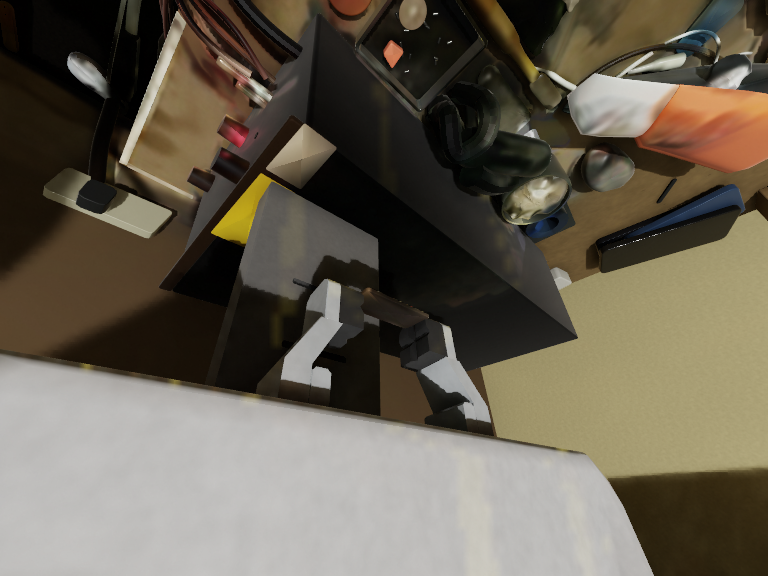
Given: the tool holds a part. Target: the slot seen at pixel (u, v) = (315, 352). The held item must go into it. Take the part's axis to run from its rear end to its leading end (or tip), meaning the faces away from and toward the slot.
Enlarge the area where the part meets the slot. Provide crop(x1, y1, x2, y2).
crop(230, 200, 440, 410)
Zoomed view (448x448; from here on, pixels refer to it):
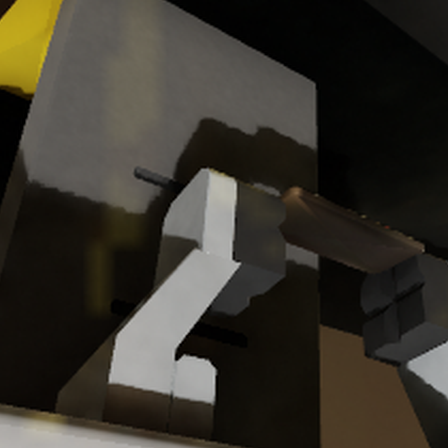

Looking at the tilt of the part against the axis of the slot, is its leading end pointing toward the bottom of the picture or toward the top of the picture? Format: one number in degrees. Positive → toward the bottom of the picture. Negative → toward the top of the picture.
-1
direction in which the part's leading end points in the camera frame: [-0.60, 0.39, 0.69]

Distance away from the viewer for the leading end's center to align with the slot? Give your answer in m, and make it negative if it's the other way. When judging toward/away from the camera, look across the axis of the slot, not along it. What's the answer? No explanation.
-0.013

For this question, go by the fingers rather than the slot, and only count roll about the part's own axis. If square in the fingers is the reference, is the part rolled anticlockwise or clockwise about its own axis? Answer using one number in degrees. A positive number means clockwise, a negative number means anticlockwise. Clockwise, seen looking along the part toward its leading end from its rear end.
1
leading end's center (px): x=311, y=249
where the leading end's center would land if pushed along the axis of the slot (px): x=226, y=302
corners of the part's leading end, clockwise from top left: x=245, y=218, x=371, y=268, x=371, y=277, x=243, y=228

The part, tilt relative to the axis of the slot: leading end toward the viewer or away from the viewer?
away
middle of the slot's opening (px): x=183, y=324
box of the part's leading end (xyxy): [243, 218, 371, 277]

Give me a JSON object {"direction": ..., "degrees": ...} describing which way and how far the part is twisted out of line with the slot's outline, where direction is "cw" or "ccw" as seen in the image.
{"direction": "cw", "degrees": 2}

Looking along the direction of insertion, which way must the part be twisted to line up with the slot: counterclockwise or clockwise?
counterclockwise
